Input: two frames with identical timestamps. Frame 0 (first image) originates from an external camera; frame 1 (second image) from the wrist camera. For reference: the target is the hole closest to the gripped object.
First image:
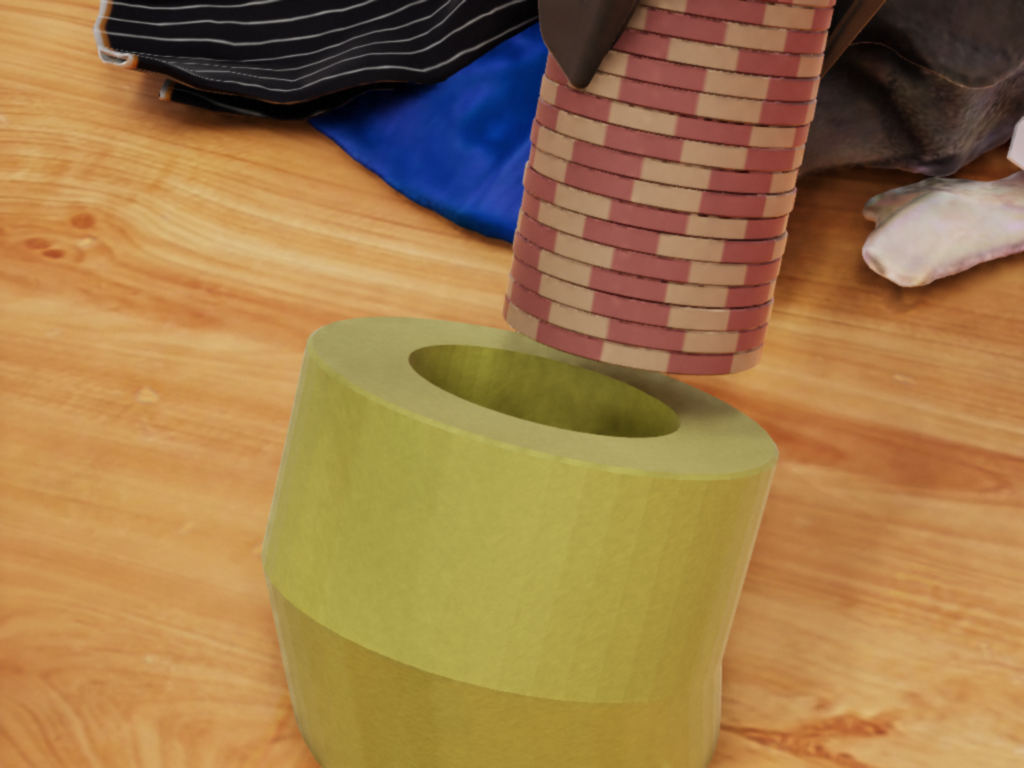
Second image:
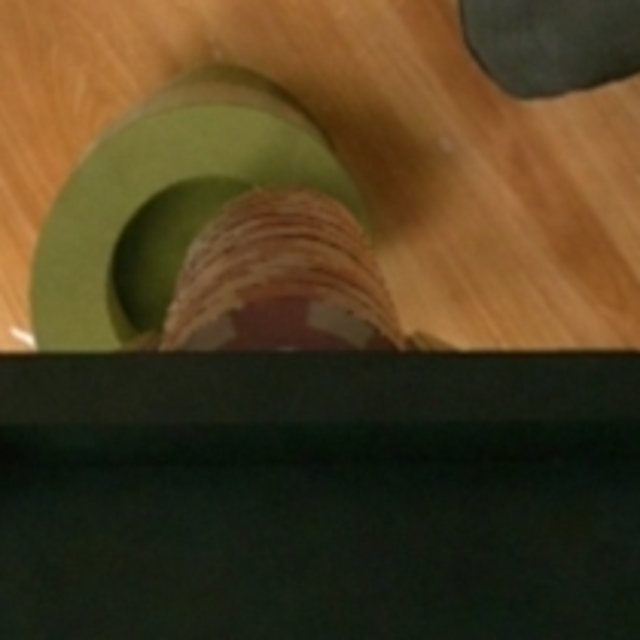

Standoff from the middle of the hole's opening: 9.0 mm
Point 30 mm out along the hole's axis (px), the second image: (208,336)

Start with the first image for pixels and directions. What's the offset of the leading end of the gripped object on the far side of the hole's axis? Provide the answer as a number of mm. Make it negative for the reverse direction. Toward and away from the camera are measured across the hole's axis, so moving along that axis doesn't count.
9.6

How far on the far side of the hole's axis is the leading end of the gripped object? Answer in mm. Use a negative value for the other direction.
9.6
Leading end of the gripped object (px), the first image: (631,335)
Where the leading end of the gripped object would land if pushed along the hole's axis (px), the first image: (616,392)
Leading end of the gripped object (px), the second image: (280,288)

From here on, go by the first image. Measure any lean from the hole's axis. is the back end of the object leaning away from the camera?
no

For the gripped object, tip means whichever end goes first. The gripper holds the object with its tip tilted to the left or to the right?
The tip is tilted to the right.
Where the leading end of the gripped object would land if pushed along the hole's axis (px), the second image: (276,274)
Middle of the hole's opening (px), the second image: (207,279)
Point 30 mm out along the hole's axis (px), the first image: (593,191)
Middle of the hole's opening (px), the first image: (544,389)
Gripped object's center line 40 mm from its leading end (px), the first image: (680,71)
